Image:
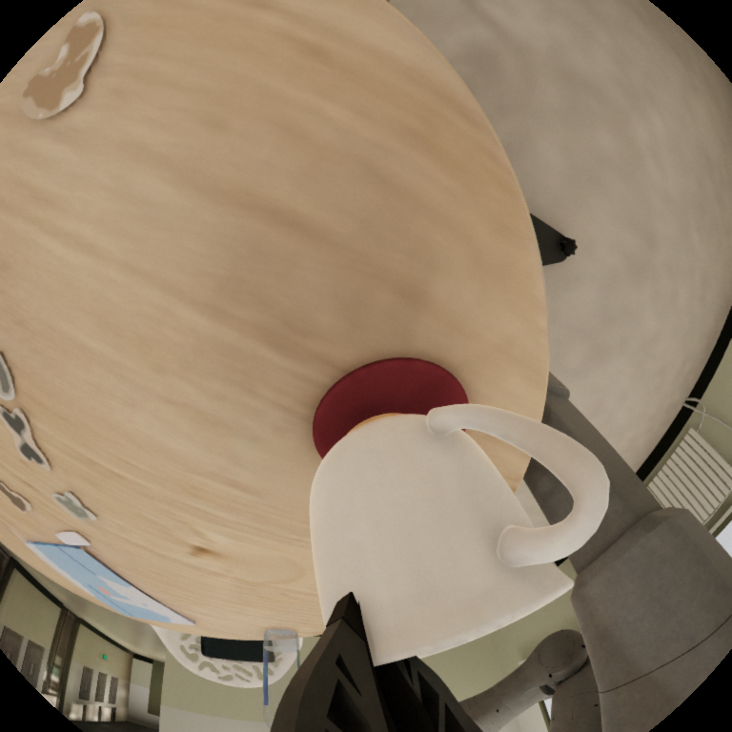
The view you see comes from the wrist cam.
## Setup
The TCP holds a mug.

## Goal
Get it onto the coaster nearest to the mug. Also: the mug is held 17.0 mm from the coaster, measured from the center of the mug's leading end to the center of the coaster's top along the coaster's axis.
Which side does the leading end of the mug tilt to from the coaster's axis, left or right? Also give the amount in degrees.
Left, 4°

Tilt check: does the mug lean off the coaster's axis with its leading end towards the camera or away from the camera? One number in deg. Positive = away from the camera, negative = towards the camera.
-6

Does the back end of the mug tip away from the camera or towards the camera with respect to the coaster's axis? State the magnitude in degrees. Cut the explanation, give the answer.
Away, 6°

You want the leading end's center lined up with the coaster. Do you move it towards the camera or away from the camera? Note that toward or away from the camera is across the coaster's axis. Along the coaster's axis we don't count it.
Away

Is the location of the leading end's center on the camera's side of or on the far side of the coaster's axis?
Camera's side
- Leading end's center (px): x=383, y=445
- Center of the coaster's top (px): x=394, y=431
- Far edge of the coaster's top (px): x=406, y=480
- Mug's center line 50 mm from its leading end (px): x=413, y=527
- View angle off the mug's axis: 51°
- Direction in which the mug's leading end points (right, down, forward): [-0.22, -0.55, 0.81]
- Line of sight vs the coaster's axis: 43°
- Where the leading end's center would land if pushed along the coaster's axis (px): x=378, y=425
